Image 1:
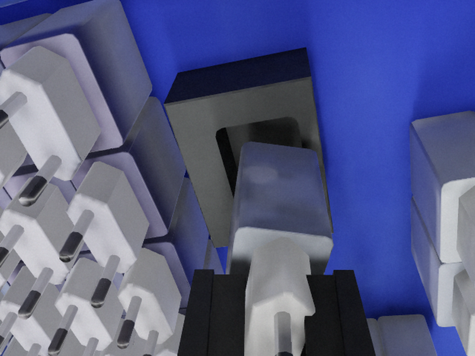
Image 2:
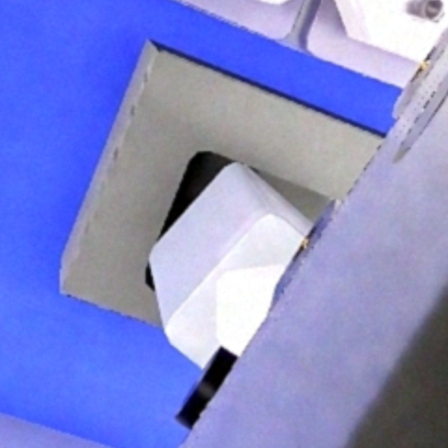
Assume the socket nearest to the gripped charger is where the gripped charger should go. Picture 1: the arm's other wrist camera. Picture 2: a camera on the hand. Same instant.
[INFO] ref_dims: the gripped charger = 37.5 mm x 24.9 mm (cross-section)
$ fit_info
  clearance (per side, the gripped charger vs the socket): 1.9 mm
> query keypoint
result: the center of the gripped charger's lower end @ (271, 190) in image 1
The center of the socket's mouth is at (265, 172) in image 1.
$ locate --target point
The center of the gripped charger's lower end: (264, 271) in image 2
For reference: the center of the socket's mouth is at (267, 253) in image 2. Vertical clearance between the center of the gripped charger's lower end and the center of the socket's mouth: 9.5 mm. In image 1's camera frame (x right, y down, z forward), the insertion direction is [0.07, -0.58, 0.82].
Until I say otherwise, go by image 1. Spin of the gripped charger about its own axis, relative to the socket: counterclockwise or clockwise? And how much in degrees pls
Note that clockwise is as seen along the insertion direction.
clockwise, 20 deg
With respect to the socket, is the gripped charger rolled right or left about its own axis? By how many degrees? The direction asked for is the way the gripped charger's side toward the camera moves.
right, 20 deg
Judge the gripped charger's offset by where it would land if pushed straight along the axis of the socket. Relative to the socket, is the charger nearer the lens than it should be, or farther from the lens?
Farther
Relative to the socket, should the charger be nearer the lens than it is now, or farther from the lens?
Nearer
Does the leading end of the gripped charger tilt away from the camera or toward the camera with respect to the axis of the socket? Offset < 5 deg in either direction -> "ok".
ok
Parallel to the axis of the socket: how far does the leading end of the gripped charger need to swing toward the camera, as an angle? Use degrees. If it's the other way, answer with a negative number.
0
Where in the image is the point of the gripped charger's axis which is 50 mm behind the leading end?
(274, 307)
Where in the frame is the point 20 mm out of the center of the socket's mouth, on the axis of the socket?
(265, 206)
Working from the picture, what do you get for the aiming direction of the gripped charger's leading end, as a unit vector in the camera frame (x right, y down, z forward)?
[0.05, -0.57, 0.82]
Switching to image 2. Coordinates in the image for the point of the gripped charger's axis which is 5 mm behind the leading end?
(269, 279)
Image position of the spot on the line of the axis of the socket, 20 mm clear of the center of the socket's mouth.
(285, 280)
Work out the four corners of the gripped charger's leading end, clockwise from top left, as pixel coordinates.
(234, 154), (383, 284), (293, 383), (142, 257)
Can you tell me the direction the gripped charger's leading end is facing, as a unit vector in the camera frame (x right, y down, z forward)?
[-0.15, -0.20, 0.97]
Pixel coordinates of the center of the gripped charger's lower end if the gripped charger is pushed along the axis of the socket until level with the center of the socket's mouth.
(257, 259)
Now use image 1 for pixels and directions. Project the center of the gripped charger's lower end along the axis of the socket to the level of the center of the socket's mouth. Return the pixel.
(271, 174)
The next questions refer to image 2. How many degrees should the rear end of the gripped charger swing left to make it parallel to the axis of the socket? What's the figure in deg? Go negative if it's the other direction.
0
